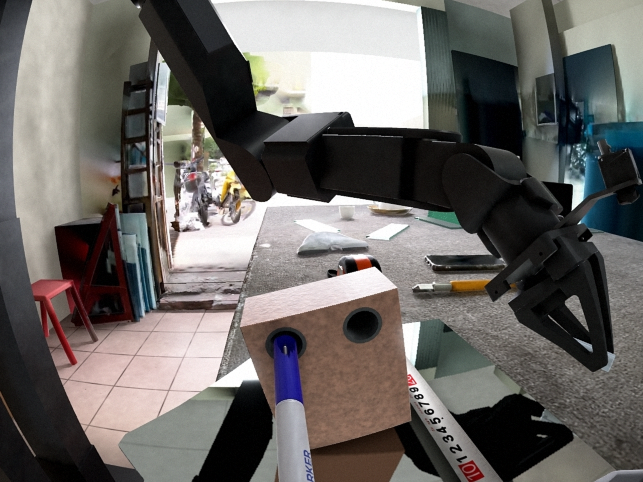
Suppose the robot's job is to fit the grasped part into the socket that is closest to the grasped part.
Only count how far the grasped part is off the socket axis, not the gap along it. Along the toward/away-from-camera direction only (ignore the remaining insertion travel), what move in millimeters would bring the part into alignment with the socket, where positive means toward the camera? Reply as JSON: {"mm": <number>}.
{"mm": -2.3}

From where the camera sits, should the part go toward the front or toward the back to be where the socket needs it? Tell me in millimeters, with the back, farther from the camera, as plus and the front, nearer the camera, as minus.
+2.3 mm

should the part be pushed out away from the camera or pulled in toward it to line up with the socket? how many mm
pushed out away from the camera, 2.3 mm

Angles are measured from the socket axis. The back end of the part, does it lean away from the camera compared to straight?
Yes

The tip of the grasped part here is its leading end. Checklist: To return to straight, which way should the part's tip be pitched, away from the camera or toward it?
The tip should be pitched 8.4° away from the camera.

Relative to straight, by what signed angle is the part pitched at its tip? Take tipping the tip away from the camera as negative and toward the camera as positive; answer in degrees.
+8.4°
